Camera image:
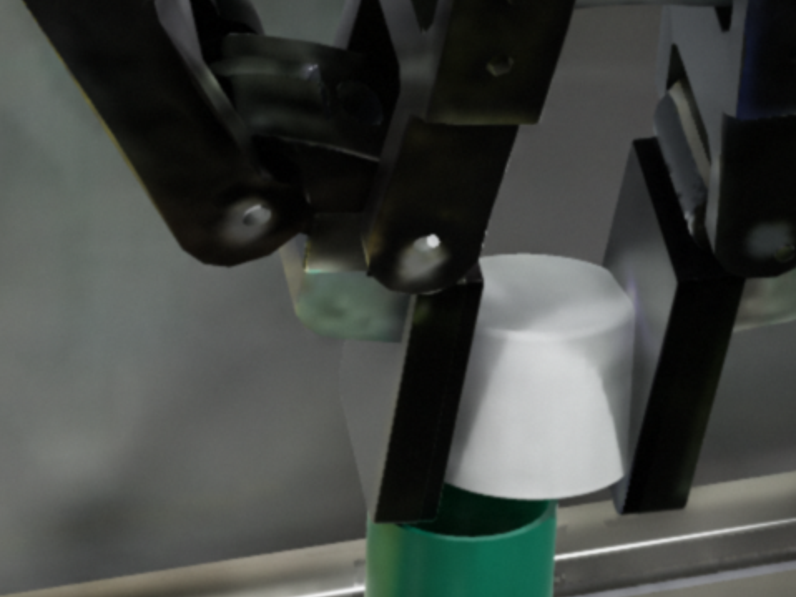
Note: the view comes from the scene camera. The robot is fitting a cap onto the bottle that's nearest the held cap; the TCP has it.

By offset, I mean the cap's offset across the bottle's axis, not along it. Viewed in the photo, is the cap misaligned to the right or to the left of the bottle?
Right
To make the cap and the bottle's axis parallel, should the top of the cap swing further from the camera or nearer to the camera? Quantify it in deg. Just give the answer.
Nearer, 4 degrees
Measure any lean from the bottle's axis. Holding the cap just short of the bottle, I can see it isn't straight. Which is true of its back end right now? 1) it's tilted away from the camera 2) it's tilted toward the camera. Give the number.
1
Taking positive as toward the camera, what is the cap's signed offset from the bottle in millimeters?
-1 mm
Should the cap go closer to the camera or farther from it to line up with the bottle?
Closer
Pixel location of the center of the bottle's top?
(463, 494)
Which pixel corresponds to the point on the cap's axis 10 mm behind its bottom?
(528, 368)
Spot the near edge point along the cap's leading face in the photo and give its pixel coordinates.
(523, 500)
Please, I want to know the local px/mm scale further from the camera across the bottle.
4.6
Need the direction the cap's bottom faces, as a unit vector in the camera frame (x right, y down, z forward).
[-0.02, 0.92, 0.40]
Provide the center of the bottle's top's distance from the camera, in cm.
58.2 cm
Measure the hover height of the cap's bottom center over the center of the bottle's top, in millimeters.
4 mm
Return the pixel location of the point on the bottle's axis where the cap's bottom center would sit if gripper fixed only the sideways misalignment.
(464, 458)
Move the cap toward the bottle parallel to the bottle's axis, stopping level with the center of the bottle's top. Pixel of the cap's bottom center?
(523, 491)
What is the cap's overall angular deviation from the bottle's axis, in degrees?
4 degrees
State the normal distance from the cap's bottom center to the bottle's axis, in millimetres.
7 mm
